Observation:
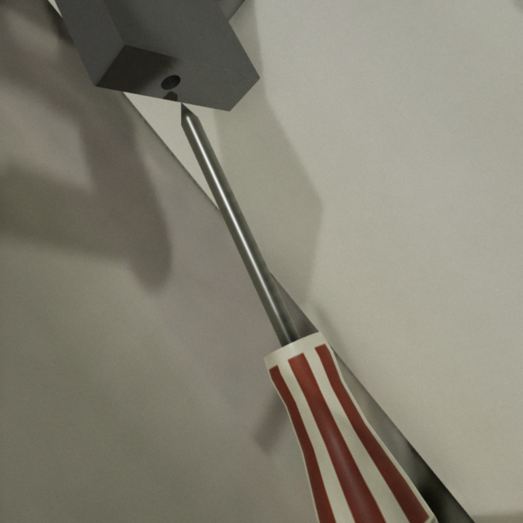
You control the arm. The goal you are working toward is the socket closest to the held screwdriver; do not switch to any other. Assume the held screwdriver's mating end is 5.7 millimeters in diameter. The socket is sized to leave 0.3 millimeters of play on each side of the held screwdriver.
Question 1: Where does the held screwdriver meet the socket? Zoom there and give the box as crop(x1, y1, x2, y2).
crop(90, 10, 230, 150)
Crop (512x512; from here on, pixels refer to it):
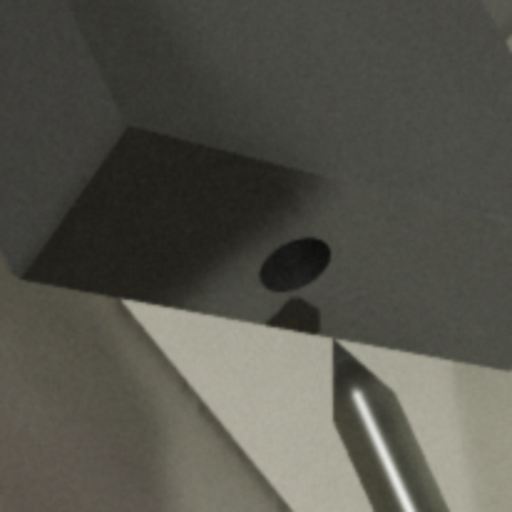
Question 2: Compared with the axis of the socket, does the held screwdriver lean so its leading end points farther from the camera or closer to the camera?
closer
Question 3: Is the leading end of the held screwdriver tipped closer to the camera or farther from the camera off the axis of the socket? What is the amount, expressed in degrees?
closer, 4.6°
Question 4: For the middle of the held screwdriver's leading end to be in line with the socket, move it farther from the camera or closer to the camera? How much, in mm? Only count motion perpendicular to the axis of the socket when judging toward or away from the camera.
0 mm
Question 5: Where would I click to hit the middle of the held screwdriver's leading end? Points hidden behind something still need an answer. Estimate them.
(332, 337)
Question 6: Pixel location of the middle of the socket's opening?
(295, 265)
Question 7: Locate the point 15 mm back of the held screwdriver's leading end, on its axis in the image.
(402, 493)
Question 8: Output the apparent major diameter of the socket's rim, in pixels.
76 px
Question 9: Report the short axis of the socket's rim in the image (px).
46 px
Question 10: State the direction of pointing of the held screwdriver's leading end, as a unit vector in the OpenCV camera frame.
[-0.41, -0.89, 0.22]
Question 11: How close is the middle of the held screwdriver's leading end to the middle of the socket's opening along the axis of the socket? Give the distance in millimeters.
7 mm
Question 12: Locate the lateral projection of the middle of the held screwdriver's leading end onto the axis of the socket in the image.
(330, 336)
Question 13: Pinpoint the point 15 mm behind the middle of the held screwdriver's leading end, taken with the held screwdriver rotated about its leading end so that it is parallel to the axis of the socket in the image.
(406, 484)
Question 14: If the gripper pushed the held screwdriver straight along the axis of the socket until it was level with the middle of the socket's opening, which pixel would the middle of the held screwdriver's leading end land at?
(296, 266)
